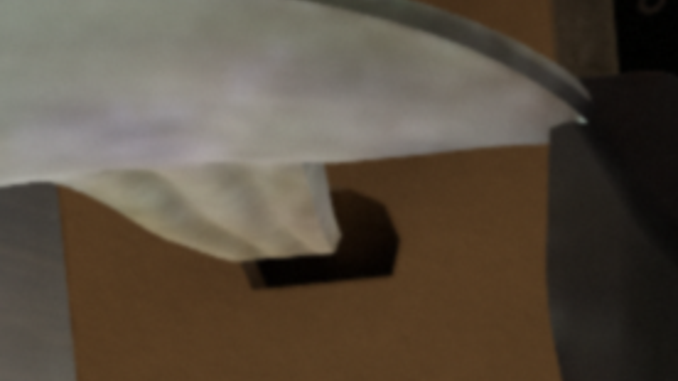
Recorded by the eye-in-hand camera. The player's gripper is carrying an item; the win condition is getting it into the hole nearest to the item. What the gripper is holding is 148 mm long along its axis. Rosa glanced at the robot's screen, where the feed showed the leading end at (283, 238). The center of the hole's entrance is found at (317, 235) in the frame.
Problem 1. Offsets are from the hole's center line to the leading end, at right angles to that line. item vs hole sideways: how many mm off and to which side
1.6 mm, left
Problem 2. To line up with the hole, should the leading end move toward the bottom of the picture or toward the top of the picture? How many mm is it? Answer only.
0.5 mm up
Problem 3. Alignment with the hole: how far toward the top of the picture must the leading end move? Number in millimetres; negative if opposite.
0.5
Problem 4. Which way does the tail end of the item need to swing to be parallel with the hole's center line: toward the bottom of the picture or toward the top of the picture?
Down
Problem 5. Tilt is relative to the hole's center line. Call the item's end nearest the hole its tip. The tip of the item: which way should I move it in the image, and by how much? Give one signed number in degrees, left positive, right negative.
-3°
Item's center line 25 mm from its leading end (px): (262, 222)
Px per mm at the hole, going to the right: 10.7
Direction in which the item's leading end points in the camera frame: [0.03, 0.04, 1.00]
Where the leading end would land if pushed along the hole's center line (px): (299, 240)
